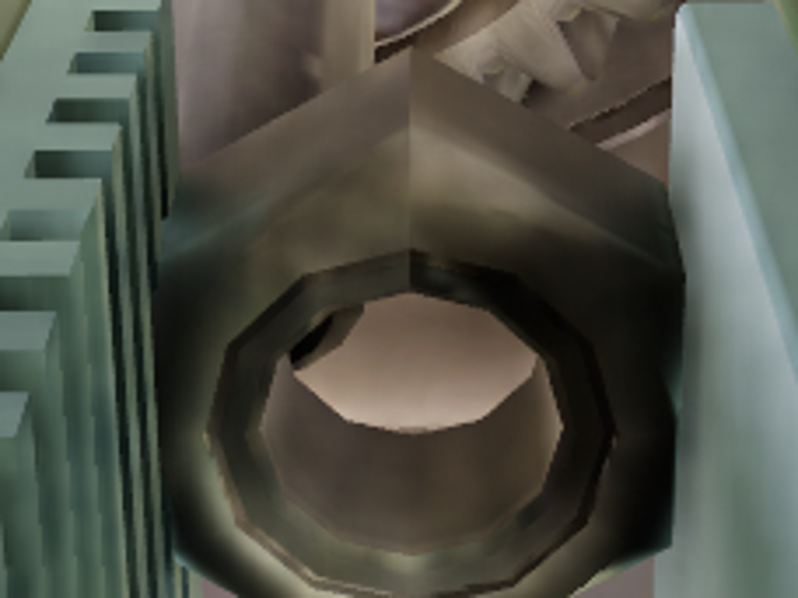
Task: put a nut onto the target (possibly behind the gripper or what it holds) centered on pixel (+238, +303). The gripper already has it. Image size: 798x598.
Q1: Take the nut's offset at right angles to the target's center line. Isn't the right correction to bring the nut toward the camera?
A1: No

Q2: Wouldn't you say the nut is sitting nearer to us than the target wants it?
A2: Yes

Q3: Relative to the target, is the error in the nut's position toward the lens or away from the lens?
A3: Toward the lens

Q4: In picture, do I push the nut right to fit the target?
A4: No

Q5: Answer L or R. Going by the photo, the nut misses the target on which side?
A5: R

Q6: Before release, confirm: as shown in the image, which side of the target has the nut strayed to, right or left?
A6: Right

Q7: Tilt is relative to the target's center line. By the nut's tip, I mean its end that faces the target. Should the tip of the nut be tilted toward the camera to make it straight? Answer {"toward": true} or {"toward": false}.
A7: {"toward": true}

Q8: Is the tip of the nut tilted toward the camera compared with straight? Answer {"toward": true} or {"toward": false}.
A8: {"toward": false}

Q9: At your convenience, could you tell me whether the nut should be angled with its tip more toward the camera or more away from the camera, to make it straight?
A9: Toward
